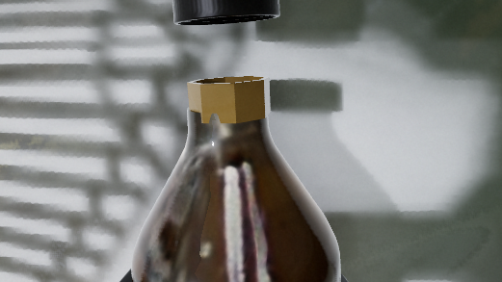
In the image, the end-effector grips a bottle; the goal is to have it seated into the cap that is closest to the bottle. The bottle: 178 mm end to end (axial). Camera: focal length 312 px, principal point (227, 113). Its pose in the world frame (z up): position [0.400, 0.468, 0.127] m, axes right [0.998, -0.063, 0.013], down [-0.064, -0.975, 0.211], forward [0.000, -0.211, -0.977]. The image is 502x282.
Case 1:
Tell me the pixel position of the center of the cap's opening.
(226, 19)
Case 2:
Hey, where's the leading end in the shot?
(228, 78)
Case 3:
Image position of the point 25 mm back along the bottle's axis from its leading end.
(233, 155)
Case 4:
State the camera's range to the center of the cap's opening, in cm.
9.5 cm
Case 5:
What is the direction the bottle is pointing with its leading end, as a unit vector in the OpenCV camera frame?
[-0.06, -0.98, -0.17]
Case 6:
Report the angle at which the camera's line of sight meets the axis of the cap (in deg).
85°
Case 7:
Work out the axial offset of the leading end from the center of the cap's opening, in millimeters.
18 mm
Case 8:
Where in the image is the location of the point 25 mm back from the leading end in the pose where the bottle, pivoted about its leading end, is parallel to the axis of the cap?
(233, 154)
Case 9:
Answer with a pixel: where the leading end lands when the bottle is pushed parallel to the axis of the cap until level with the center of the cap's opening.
(225, 21)
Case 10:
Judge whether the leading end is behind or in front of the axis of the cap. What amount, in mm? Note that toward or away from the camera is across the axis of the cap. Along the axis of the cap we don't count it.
Can't tell exactly from this view: somewhere between 4 mm in front and 10 mm behind. A closer look or another angle would help.
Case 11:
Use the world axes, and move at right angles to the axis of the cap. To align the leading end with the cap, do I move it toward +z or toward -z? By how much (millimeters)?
Can't tell exactly from this view: probably between 5 mm -z and 9 mm +z. A closer look or another angle would help.
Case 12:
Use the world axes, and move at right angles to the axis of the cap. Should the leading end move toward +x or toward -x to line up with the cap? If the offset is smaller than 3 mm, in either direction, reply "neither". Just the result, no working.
neither
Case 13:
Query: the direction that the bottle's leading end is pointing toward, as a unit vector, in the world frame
[0.00, 1.00, -0.04]
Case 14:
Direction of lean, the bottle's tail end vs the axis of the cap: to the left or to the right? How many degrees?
0°
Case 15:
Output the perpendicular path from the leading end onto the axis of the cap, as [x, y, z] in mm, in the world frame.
[0.6, 0.0, 3.4]
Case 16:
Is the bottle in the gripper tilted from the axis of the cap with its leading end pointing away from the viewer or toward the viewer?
away
